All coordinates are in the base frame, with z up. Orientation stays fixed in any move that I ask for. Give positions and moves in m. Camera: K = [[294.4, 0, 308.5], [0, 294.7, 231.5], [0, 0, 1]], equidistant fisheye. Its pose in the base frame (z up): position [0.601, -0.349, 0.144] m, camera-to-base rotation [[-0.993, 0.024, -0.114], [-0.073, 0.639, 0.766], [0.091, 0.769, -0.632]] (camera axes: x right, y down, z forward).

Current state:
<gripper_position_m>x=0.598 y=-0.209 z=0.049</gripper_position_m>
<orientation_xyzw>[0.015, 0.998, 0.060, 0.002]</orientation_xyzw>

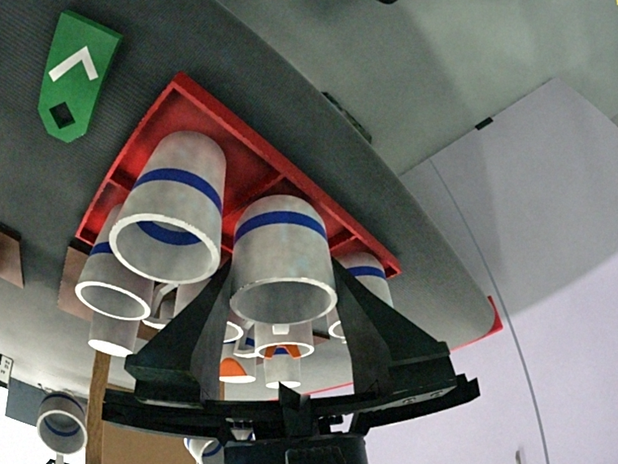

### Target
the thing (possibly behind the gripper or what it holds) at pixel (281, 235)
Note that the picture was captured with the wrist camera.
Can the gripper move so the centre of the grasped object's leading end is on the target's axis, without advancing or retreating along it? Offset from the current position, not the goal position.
x=-0.002 y=0.019 z=0.000
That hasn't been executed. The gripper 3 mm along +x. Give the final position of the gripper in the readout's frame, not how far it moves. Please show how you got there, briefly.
Now at x=0.598 y=-0.209 z=0.049
Move by x=0.003 y=0.000 z=0.000
x: 0.598 + 0.003 = 0.601
y: -0.209 + 0.000 = -0.209
z: 0.049 + 0.000 = 0.049
=> x=0.601 y=-0.209 z=0.049
